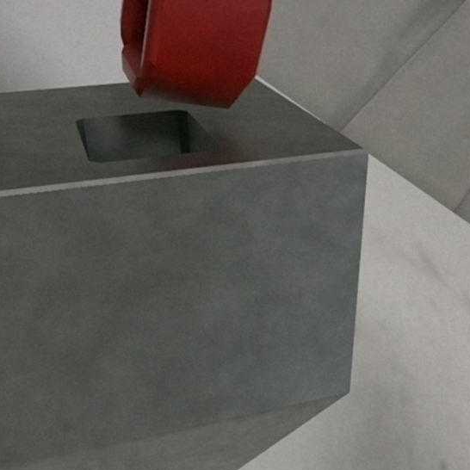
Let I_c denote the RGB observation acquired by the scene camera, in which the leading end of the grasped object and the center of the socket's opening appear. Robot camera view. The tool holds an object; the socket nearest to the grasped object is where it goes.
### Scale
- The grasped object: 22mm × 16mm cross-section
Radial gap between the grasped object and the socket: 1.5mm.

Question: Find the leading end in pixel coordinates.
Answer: [178, 93]

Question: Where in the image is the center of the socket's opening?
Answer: [143, 133]

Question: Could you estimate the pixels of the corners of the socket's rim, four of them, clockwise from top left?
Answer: [74, 119], [185, 108], [223, 149], [89, 164]

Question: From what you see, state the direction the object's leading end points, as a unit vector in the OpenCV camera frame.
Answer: [-0.23, 0.79, 0.57]

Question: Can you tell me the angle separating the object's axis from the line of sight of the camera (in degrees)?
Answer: 74°

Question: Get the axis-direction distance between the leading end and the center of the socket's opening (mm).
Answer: 5.4 mm

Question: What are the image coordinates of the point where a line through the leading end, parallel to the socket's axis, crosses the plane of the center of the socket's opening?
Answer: [180, 129]

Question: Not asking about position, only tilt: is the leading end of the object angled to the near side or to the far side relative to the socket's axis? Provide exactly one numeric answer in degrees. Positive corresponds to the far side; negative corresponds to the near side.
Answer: 5

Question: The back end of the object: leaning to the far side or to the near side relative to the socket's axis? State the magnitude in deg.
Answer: Near side, 5°

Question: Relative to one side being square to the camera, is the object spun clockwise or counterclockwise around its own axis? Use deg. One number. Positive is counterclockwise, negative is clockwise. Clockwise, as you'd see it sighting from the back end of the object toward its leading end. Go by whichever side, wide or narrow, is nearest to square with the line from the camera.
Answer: 16

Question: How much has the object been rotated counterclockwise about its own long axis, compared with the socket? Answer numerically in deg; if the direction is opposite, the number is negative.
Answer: 2

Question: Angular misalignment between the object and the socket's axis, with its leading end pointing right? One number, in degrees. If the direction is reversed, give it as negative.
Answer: -14

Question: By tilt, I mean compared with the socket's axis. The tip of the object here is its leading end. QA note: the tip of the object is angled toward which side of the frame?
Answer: Left
